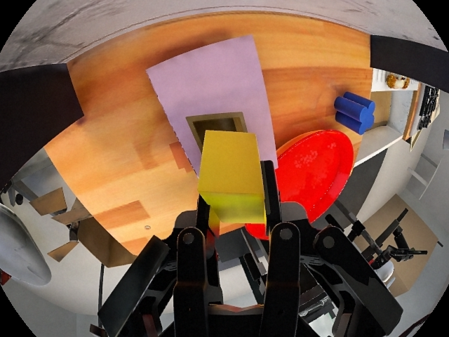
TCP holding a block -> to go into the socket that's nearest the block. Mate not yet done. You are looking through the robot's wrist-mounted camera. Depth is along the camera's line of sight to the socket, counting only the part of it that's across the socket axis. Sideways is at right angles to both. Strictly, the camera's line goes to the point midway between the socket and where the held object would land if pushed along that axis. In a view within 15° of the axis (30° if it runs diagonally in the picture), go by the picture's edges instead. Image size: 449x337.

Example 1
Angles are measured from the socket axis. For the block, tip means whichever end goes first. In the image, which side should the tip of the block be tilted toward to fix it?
Left
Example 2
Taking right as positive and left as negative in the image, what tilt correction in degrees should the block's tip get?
-24°
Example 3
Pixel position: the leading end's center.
(237, 153)
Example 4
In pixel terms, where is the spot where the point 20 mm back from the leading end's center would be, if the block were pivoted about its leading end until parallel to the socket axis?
(250, 171)
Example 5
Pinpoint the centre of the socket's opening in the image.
(225, 144)
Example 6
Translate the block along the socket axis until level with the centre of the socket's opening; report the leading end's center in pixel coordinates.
(231, 145)
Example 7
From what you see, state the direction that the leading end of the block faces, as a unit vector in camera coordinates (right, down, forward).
[0.02, -0.79, 0.62]
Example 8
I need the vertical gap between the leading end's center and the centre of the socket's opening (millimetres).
11 mm
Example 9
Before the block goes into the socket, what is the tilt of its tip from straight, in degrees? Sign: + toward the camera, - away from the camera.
+5°
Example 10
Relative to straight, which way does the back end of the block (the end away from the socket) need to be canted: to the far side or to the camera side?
Camera side
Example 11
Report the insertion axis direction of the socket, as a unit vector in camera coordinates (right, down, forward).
[-0.29, -0.55, 0.78]
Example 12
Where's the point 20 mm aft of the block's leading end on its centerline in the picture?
(238, 179)
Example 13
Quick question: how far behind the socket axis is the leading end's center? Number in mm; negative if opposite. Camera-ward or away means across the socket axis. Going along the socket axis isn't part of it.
4
